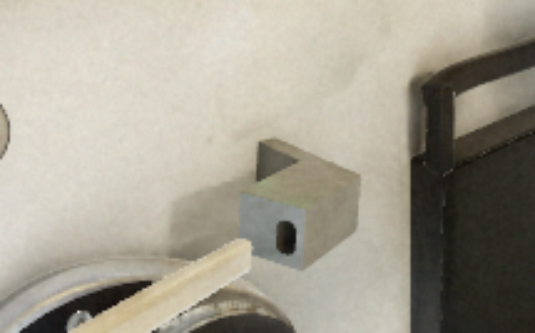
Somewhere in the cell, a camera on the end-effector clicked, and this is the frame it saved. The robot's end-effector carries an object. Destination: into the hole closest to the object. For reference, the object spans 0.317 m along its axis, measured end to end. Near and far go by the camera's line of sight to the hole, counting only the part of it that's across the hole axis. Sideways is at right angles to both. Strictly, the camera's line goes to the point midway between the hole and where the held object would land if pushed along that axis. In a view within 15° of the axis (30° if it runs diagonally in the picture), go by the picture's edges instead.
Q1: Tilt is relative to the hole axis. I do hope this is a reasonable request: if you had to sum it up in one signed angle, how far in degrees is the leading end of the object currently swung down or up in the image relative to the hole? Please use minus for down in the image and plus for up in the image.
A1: -2°
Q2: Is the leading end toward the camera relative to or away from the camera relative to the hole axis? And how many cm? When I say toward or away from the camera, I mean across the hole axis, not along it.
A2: 0.6 cm away
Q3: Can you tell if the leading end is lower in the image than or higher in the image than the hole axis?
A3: higher
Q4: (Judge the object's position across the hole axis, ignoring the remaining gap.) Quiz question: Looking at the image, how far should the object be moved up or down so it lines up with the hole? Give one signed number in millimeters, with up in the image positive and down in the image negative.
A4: -4 mm
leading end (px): (246, 253)
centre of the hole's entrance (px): (286, 237)
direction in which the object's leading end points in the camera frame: [0.56, -0.18, 0.81]
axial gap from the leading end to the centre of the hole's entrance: 2.1 cm
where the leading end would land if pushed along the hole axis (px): (272, 236)
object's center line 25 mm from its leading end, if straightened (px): (211, 275)
